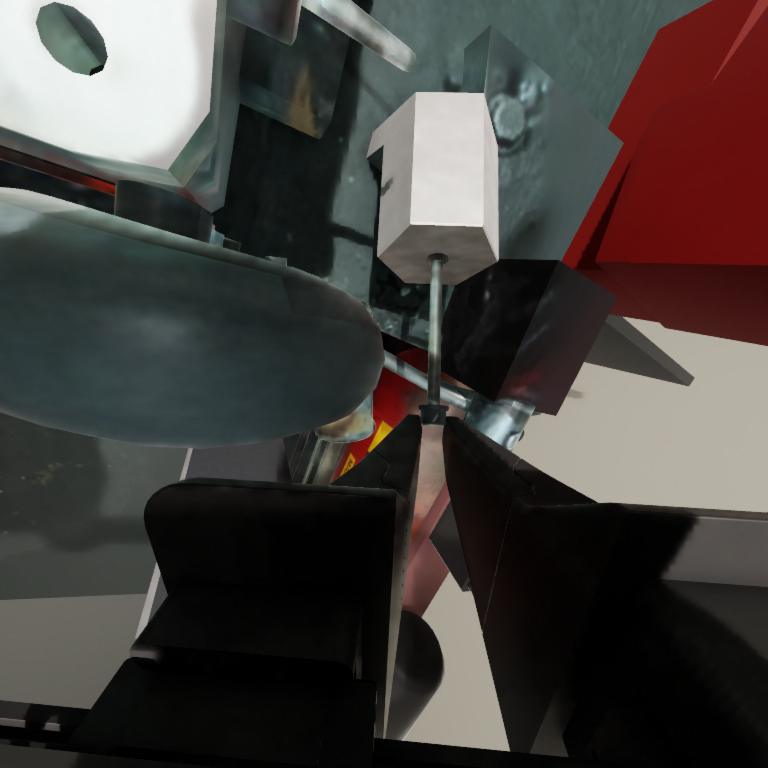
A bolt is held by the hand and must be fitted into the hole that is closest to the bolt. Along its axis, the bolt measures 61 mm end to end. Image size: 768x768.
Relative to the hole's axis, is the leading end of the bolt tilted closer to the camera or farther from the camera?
farther
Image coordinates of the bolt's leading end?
(436, 262)
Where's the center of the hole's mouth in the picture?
(437, 259)
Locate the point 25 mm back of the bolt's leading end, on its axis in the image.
(435, 325)
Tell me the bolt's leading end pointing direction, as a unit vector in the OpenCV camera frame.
[0.05, -0.98, 0.19]
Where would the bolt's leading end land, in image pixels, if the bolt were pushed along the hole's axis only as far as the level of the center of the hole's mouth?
(436, 259)
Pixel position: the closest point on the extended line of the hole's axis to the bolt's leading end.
(437, 262)
